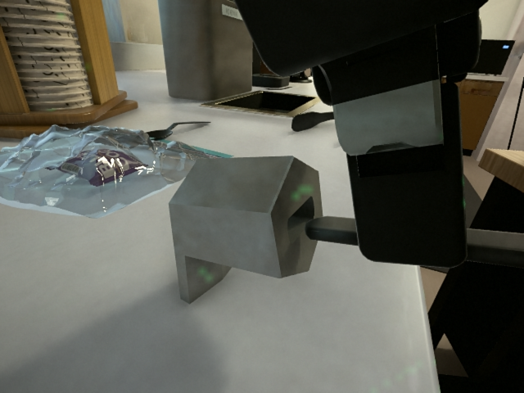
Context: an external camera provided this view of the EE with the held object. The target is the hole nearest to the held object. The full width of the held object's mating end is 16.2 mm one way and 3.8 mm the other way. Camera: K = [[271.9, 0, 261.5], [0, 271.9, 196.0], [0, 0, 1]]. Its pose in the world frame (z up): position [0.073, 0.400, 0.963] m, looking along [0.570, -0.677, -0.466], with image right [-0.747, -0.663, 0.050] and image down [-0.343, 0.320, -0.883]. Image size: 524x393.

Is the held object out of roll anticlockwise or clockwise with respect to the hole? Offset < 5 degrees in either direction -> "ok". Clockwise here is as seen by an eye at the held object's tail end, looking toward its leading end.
Clockwise
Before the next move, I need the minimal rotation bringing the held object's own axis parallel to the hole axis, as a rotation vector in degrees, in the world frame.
[0, 0, 0]
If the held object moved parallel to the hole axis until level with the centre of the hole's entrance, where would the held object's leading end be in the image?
(300,224)
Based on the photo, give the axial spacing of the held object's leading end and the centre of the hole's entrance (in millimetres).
2.2 mm
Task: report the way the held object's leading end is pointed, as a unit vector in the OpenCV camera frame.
[-0.84, -0.04, 0.54]
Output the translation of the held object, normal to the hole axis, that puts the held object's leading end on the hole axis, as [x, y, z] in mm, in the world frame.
[0.7, -1.6, 1.4]
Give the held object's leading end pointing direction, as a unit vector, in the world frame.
[0.95, 0.17, -0.26]
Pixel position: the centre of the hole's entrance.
(302,218)
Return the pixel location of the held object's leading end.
(306,225)
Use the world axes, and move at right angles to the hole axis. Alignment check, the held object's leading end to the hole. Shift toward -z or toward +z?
+z
